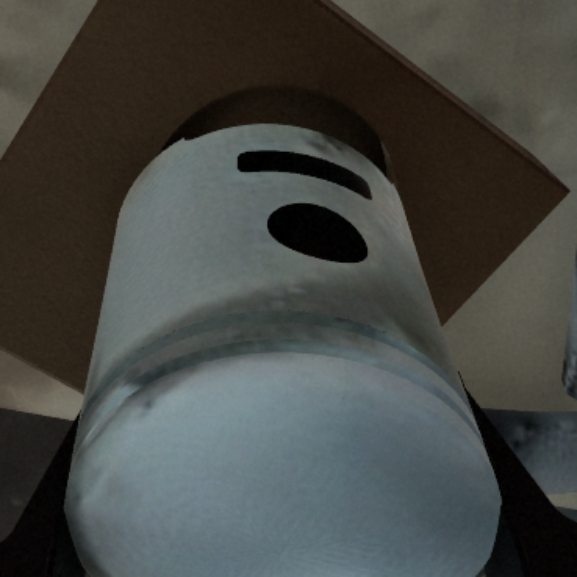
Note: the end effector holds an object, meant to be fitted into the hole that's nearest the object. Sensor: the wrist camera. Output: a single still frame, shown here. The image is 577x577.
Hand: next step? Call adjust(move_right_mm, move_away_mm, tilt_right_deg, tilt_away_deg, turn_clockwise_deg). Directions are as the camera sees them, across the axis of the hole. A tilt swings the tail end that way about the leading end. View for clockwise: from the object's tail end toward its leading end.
adjust(3.3, 4.3, 2, -10, 0)
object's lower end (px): (257, 246)
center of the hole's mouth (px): (268, 214)
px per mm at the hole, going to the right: 4.5
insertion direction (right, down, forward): [-0.01, -0.46, 0.89]
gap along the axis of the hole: 25 mm
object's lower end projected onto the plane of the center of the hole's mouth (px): (251, 199)
